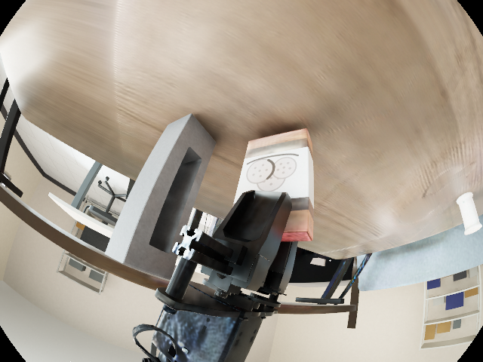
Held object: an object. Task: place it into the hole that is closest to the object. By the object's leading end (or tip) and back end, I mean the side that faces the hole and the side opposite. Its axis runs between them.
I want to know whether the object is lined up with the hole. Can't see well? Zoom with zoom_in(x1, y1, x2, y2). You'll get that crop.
zoom_in(50, 60, 300, 310)
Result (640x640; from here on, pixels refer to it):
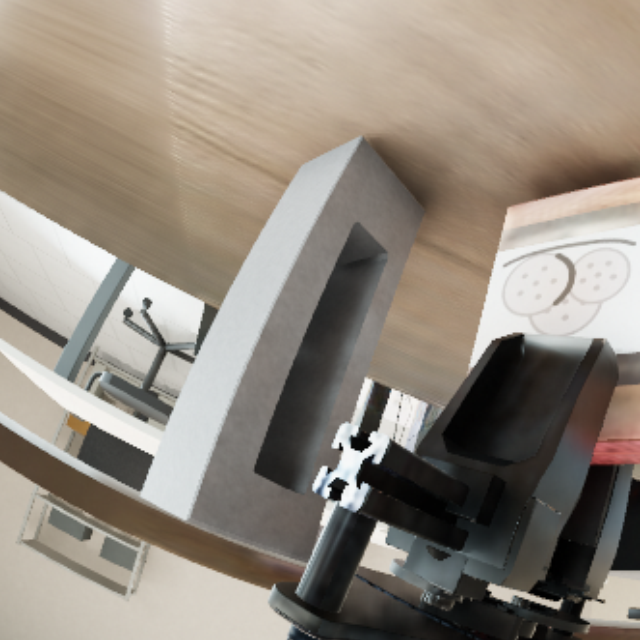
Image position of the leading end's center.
(497, 320)
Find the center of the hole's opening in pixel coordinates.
(328, 347)
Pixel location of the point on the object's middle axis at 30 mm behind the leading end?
(602, 306)
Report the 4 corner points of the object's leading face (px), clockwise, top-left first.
(508, 204), (529, 237), (483, 463), (449, 440)
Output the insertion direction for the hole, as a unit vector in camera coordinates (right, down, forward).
[-0.86, 0.13, 0.50]
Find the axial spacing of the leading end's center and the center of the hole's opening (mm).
34 mm
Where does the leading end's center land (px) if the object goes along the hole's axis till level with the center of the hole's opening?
(401, 333)
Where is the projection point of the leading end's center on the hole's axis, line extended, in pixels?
(430, 334)
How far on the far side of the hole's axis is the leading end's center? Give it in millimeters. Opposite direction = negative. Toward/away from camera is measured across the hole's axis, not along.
30
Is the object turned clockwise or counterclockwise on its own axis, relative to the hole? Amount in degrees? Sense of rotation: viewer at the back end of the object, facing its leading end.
clockwise, 1 degree
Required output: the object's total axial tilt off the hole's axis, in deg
1 degree
